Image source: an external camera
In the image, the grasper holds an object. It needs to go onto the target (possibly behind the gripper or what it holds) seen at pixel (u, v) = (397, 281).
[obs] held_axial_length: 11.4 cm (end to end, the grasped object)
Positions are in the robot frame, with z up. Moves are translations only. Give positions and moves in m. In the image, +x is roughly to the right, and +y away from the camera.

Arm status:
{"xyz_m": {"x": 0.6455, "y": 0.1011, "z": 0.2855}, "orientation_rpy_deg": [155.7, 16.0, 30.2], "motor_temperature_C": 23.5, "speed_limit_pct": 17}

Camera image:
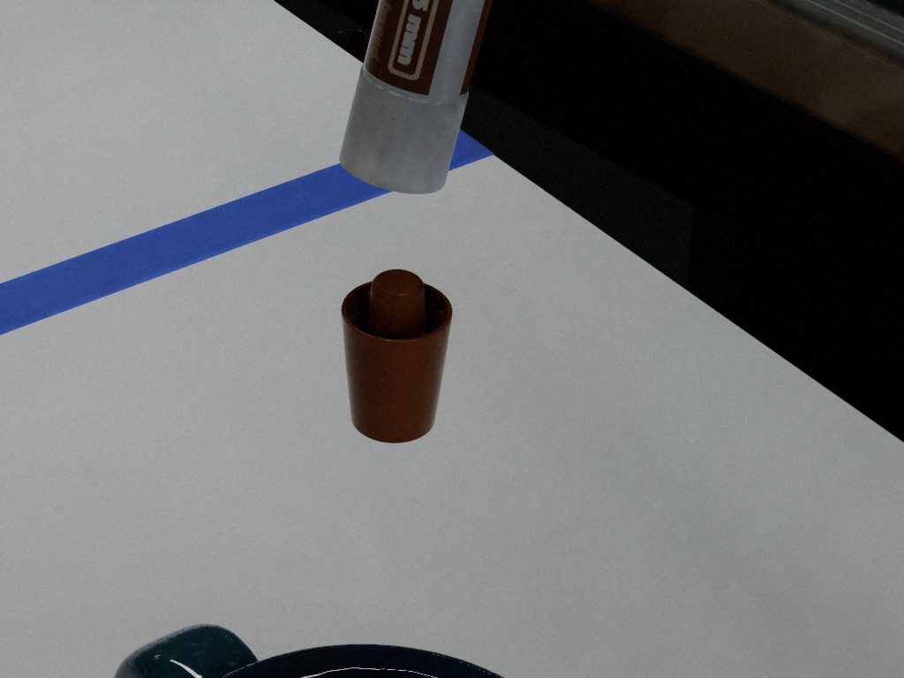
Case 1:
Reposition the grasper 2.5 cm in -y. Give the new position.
{"x": 0.6455, "y": 0.0761, "z": 0.2855}

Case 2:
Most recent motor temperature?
23.5 C
